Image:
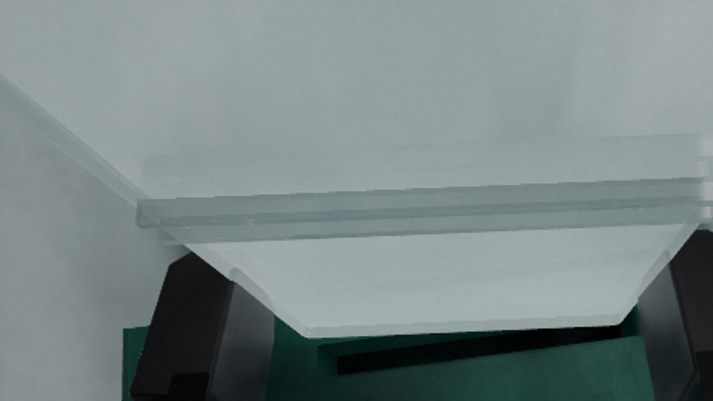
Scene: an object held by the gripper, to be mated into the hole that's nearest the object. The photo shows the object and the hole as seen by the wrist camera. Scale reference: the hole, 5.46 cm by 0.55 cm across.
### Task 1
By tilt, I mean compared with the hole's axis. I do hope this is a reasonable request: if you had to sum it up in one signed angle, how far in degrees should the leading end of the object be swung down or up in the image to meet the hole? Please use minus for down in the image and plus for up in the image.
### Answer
+3°

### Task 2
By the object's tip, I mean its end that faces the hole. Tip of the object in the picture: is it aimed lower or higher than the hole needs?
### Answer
lower

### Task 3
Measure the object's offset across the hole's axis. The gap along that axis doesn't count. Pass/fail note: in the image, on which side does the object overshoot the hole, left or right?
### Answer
Left

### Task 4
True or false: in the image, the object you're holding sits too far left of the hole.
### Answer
True

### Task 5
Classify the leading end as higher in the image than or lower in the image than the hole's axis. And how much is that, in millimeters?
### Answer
1.5 mm higher

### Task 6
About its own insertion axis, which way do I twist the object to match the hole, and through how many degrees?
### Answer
Counterclockwise, through 5 degrees.

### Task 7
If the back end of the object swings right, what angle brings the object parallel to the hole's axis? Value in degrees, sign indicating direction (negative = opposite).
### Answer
1
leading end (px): (462, 326)
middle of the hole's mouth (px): (480, 340)
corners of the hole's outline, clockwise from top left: (316, 345), (636, 303), (643, 335), (318, 378)
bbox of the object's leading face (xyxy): [304, 314, 619, 339]
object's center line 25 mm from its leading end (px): (454, 285)
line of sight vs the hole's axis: 8°
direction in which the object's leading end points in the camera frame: [0.01, 0.33, 0.94]

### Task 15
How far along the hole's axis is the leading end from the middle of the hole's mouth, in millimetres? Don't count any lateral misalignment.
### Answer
Unclear when looking along the axis: about 1 to 14 mm. A look from the side would help.
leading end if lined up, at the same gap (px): (480, 336)
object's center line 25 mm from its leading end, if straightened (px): (456, 296)
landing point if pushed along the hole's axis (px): (463, 331)
